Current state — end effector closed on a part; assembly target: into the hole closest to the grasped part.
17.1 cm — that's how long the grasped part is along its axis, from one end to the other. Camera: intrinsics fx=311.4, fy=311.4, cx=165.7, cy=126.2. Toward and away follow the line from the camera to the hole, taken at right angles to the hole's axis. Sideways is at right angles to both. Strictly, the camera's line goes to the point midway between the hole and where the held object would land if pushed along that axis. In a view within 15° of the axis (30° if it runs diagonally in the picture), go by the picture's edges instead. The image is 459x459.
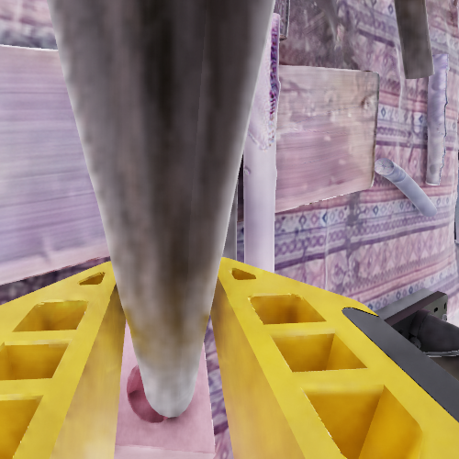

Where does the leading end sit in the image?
[169, 383]
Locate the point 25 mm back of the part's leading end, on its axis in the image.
[169, 368]
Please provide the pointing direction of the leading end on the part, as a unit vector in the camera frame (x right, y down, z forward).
[0.01, 0.77, 0.64]
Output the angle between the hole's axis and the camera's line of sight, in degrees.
26
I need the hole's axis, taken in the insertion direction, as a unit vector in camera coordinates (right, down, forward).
[-0.22, 0.87, 0.44]
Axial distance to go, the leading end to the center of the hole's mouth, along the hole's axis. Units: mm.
6 mm
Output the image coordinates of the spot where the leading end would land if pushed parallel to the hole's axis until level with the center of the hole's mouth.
[166, 390]
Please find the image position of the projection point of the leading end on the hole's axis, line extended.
[155, 381]
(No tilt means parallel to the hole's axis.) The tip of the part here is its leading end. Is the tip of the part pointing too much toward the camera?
No
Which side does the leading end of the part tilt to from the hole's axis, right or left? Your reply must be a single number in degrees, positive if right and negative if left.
6
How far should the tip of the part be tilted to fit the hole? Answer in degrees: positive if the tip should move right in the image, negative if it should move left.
-6°
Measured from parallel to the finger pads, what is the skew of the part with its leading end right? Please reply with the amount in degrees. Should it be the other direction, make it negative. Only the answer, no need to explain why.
0
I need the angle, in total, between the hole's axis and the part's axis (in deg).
19
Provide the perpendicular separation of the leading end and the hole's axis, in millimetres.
6
